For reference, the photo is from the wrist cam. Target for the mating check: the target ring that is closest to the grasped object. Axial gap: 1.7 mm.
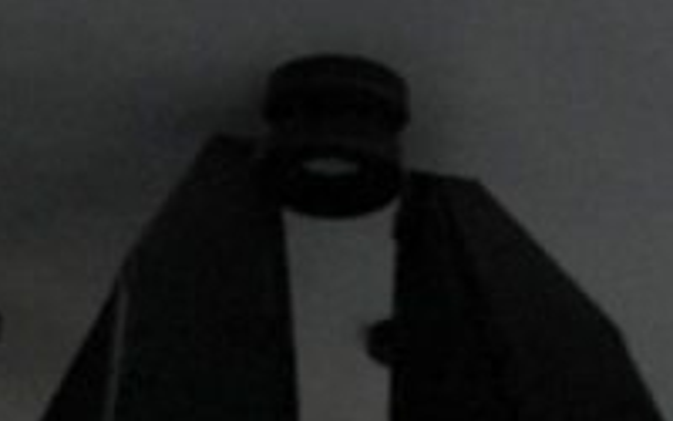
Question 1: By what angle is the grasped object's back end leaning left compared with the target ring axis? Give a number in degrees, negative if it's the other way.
-1
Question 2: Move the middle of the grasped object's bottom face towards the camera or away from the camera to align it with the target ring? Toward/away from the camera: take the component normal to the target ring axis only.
towards
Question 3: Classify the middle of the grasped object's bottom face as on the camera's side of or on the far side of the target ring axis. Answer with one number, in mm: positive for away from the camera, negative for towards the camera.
1.6
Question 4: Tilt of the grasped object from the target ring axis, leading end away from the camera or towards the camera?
away
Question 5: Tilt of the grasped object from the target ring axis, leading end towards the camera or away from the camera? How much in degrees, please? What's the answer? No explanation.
7° away
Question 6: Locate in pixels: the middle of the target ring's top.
(335, 117)
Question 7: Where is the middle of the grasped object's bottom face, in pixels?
(331, 153)
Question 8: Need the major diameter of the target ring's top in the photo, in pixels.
148
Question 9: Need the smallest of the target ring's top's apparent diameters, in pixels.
68
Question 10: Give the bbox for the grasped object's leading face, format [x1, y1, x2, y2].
[257, 111, 405, 192]
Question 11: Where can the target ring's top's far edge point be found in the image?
(333, 150)
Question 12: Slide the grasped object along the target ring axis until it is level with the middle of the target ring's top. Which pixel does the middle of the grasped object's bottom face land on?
(332, 128)
